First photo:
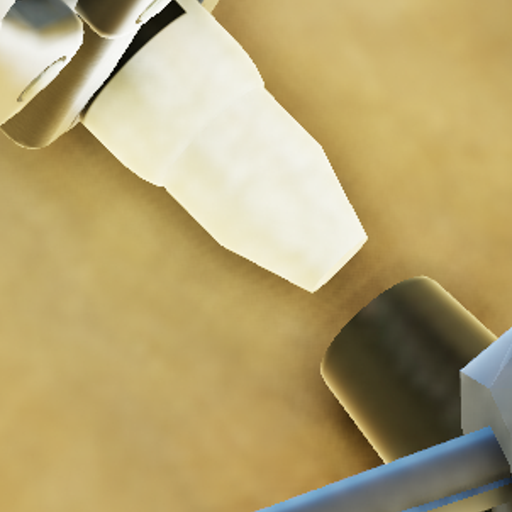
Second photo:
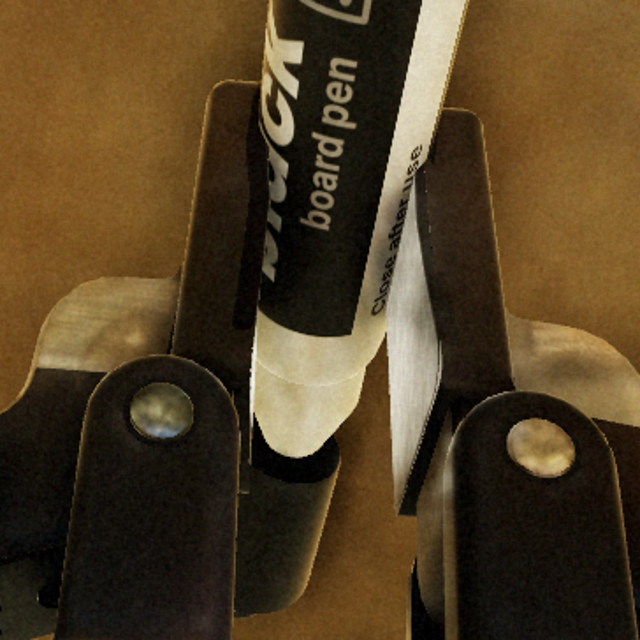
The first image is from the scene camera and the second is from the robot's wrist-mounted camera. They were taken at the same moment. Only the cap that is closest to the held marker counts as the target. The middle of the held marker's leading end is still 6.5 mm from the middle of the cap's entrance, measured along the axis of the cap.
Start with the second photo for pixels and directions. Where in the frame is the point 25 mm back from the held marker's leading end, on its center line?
[316, 300]

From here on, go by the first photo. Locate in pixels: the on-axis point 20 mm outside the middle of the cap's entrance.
[257, 195]

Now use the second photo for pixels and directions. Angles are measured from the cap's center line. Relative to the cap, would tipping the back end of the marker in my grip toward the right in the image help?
Yes

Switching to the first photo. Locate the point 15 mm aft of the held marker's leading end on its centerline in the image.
[237, 161]

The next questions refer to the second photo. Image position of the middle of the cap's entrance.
[286, 444]

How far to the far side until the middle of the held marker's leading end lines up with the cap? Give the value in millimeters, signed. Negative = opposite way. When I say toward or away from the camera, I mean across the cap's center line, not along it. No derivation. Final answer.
5

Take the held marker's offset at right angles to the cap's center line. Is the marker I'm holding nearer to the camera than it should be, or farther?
It's nearer than it should be.

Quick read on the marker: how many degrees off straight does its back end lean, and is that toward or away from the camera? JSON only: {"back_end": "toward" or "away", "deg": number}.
{"back_end": "toward", "deg": 13.5}

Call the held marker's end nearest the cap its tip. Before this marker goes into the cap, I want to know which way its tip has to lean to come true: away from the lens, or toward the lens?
Toward the lens

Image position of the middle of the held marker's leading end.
[293, 431]

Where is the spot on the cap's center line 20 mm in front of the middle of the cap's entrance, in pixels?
[327, 330]

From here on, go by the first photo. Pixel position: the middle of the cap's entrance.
[378, 329]

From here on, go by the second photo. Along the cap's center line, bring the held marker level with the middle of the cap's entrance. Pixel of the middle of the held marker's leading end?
[281, 467]

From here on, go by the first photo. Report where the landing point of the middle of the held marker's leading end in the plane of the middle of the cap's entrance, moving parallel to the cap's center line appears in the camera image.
[379, 309]

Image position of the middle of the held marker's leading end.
[339, 265]

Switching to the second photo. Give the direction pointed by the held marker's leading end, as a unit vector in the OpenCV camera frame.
[-0.08, 0.72, 0.68]
